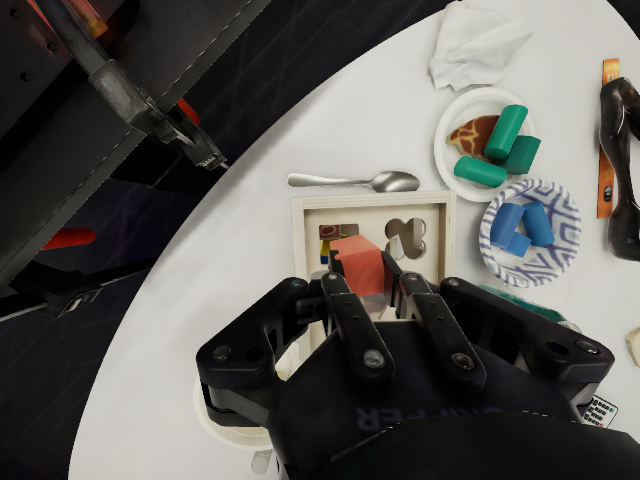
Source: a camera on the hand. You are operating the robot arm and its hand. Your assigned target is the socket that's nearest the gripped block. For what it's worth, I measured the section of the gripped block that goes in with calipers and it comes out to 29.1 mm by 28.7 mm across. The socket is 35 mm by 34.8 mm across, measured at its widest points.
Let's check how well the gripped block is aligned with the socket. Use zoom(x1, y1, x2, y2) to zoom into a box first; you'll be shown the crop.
zoom(290, 200, 410, 320)
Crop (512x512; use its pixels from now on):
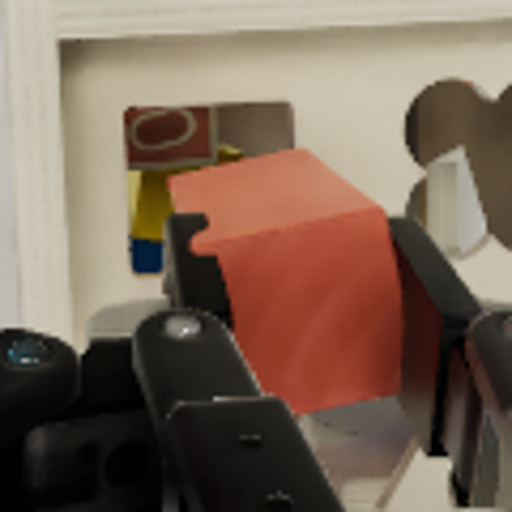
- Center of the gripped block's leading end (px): (251, 229)
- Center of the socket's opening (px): (211, 189)
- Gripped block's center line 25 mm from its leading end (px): (269, 259)
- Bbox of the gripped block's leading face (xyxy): [166, 144, 334, 311]
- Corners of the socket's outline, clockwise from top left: (123, 108), (293, 99), (297, 268), (131, 279)
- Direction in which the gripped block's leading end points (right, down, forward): [-0.01, -0.16, 0.99]

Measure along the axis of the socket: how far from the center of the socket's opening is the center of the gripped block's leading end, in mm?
Hard to tell when looking along the axis: probably 0 to 11 mm. A look from the side would settle it.
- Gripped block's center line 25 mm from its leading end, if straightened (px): (282, 253)
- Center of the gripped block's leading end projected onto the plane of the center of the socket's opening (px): (248, 227)
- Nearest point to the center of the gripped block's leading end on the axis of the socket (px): (214, 191)

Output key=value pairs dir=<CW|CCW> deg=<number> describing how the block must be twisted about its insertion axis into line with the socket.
dir=CW deg=11

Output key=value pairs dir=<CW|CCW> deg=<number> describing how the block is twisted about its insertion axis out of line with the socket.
dir=CCW deg=11

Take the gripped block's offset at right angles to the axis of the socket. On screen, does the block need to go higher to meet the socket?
Yes

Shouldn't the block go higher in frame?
Yes

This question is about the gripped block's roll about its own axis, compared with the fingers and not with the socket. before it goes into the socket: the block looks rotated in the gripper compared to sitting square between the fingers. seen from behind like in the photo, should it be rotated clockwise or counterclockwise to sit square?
clockwise

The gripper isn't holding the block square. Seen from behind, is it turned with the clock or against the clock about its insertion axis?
It's turned against the clock.

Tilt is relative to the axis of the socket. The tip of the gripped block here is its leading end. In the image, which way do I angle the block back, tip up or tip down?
Tip down

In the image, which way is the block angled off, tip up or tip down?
Tip up

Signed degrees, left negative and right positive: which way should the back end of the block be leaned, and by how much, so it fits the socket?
+5°

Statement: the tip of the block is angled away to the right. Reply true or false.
true
